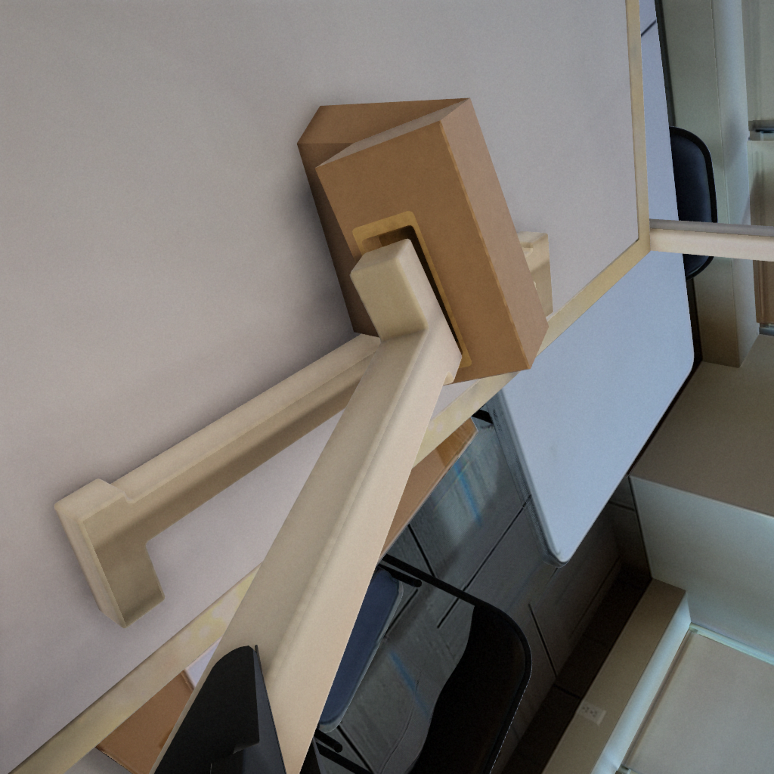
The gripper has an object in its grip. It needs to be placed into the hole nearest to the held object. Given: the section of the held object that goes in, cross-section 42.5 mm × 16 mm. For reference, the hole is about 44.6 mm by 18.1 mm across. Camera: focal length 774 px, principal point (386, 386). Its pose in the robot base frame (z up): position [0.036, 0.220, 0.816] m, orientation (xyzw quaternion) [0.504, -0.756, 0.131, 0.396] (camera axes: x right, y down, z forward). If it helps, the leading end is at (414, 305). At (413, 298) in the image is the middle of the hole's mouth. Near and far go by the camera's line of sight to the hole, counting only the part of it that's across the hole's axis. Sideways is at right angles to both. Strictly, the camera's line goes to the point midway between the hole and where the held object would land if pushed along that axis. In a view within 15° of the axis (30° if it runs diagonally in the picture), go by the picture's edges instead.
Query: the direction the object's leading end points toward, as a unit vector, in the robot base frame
[0.03, -0.89, -0.45]
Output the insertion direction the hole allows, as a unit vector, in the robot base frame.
[0.00, -0.93, -0.36]
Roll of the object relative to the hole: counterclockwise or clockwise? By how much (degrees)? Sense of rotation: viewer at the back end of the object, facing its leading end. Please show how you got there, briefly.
Across its leading end, its midline runs from (386, 244) to (440, 363)
Matched to the hole, that would run from (387, 244) to (439, 363)
So it's rolled about 1° counterclockwise
So: 1 degree counterclockwise
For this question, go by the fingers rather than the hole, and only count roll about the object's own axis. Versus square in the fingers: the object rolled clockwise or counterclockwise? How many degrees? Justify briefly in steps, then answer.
Across its leading end, its midline runs from (386, 244) to (440, 363)
Square in the fingers, that would run from (384, 244) to (442, 362)
So it's rolled about 1° clockwise
So: 1 degree clockwise
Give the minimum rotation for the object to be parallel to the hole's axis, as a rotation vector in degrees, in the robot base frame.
[-6, 1, -2]
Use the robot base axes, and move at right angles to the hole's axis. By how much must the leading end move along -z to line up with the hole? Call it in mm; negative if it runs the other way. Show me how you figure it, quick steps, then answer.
Move right ≈ -1.7 mm, along [-0.70, -0.26, 0.67]
Move farther from the camera ≈ 0.2 mm, along [-0.72, 0.25, -0.65]
z: -1.7 × 0.67 + 0.2 × -0.65 = -1.3 mm
So: 1.3
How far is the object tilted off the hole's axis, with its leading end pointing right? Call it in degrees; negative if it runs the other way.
-6
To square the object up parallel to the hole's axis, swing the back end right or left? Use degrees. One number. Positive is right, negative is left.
-6
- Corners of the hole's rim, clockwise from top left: (360, 240), (412, 224), (464, 355), (413, 365)
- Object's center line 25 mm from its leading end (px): (394, 345)
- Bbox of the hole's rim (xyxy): [360, 224, 464, 365]
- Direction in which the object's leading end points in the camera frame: [0.25, -0.53, 0.81]
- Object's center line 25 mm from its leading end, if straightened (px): (385, 342)
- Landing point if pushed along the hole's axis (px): (417, 301)
